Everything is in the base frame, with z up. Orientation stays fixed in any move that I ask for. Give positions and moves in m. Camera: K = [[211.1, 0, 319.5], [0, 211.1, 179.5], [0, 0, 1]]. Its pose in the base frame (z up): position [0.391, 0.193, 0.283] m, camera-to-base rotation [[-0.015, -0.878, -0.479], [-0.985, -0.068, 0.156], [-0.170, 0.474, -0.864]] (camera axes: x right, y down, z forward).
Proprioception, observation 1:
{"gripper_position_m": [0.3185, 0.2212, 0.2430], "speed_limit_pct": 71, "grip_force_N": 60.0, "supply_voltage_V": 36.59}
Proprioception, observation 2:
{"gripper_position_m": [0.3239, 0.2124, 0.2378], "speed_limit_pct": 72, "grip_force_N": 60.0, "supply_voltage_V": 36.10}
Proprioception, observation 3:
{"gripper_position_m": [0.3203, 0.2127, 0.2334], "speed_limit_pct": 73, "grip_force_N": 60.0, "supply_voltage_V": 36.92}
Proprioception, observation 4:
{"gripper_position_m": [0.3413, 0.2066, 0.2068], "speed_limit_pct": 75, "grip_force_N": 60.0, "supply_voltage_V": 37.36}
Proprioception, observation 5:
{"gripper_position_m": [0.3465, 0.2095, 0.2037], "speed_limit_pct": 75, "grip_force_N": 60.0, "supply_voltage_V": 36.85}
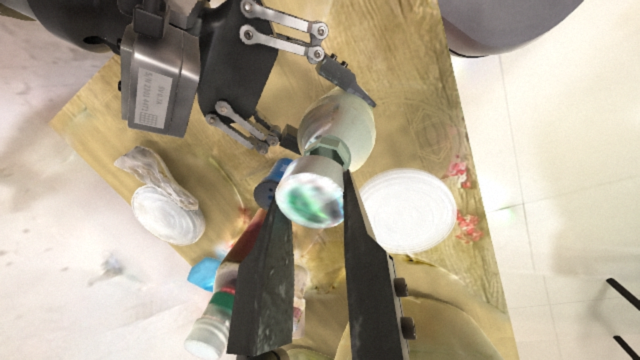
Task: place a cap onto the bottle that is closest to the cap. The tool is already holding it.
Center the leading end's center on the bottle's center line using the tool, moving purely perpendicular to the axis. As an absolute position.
[0.3462, 0.2097, 0.2037]
